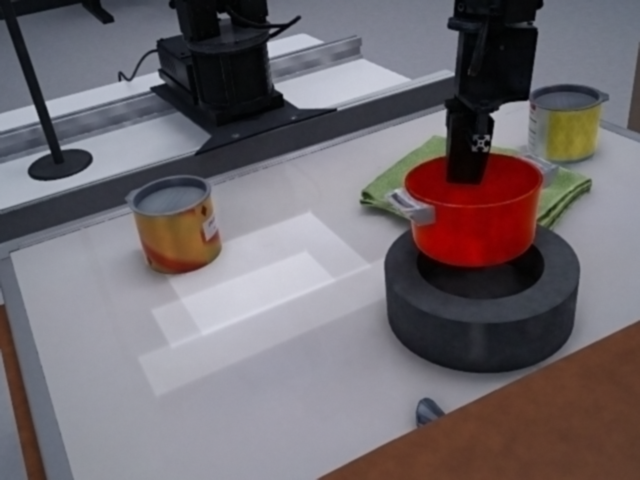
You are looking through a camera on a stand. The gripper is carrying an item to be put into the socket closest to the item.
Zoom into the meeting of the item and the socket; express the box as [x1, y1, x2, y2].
[270, 110, 560, 400]
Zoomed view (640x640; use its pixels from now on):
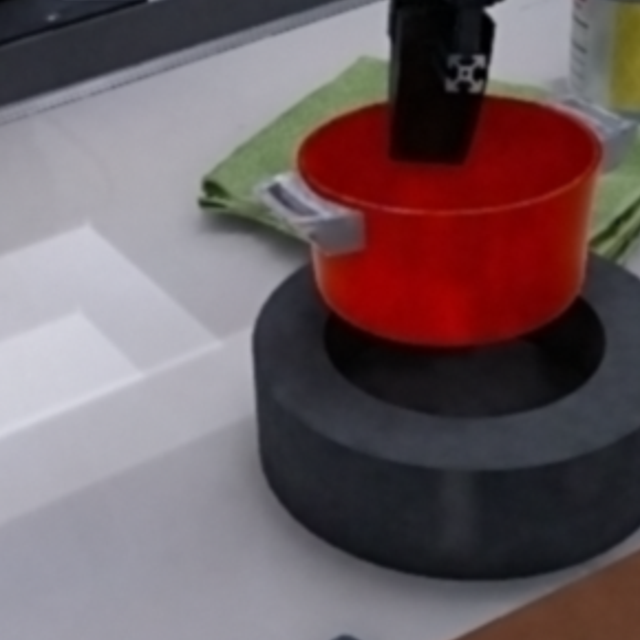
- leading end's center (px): (447, 286)
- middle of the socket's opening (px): (462, 333)
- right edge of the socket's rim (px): (605, 336)
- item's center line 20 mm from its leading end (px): (447, 229)
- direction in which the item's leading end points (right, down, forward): [0.11, 0.87, 0.48]
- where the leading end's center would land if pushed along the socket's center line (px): (447, 315)
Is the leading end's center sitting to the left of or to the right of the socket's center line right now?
left
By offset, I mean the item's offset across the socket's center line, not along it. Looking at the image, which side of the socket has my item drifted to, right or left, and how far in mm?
Left, 4.6 mm
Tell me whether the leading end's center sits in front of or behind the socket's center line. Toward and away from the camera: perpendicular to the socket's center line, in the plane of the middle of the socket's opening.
behind
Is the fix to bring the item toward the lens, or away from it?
Toward the lens, 9.4 mm.
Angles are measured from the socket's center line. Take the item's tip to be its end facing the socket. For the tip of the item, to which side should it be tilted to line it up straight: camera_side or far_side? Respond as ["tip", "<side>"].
["tip", "far_side"]
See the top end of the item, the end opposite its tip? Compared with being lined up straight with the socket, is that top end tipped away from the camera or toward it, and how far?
Away from the camera, 4.0 degrees.
